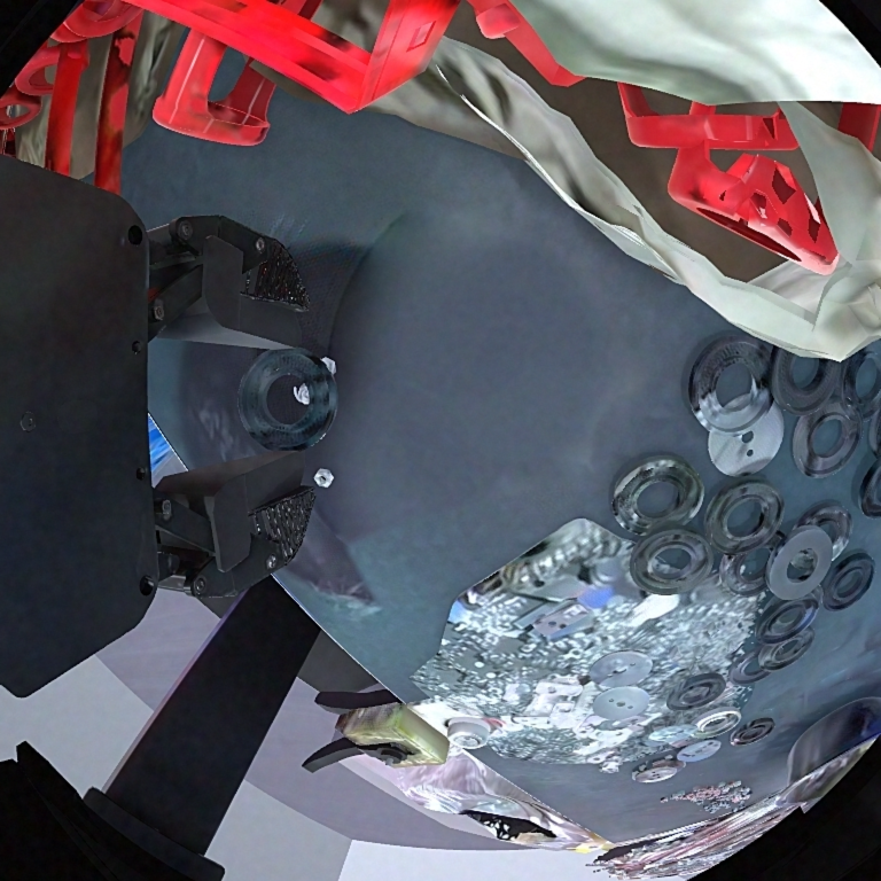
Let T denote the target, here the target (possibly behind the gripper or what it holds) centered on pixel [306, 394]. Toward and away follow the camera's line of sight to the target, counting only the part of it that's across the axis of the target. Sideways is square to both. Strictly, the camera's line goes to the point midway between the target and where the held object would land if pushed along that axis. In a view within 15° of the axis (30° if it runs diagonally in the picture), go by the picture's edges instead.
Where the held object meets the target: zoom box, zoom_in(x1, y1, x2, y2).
zoom_in(200, 320, 380, 500)
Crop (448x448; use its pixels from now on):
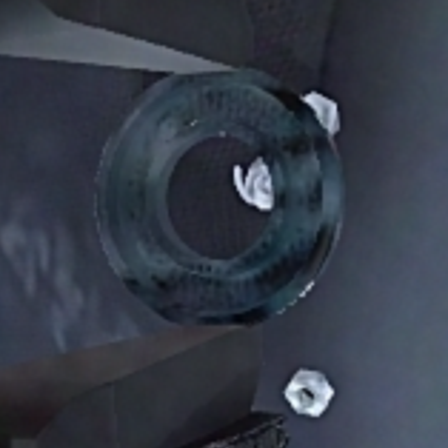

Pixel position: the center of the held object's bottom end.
(222, 197)

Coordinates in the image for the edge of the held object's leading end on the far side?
(123, 259)

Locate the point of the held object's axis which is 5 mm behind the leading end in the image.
(212, 197)

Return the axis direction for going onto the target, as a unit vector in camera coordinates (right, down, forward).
[0.19, -0.42, 0.89]

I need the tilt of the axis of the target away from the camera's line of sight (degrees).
34°

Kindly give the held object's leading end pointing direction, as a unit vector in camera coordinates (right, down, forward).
[0.02, -0.09, 1.00]

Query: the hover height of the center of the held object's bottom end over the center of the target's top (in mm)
10.7 mm

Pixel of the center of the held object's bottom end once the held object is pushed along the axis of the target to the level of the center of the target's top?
(250, 178)

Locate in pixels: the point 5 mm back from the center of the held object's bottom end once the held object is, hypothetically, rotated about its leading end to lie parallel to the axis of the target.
(209, 207)

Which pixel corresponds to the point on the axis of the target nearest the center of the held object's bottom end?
(238, 205)

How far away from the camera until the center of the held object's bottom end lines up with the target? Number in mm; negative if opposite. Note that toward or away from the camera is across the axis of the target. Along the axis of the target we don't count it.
-1.9

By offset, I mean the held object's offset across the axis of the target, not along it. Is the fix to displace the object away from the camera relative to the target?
No

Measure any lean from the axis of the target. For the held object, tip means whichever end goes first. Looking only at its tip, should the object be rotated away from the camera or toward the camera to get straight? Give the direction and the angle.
Toward the camera, 19°

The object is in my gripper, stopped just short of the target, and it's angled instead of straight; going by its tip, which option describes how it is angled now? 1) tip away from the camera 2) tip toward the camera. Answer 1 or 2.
1

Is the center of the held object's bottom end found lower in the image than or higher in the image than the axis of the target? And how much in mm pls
higher, 2.9 mm

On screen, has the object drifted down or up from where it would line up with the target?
Up

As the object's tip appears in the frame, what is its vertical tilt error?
Tip tilted down

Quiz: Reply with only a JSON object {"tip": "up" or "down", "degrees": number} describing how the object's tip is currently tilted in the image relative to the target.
{"tip": "down", "degrees": 12}

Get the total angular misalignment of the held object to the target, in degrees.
22°
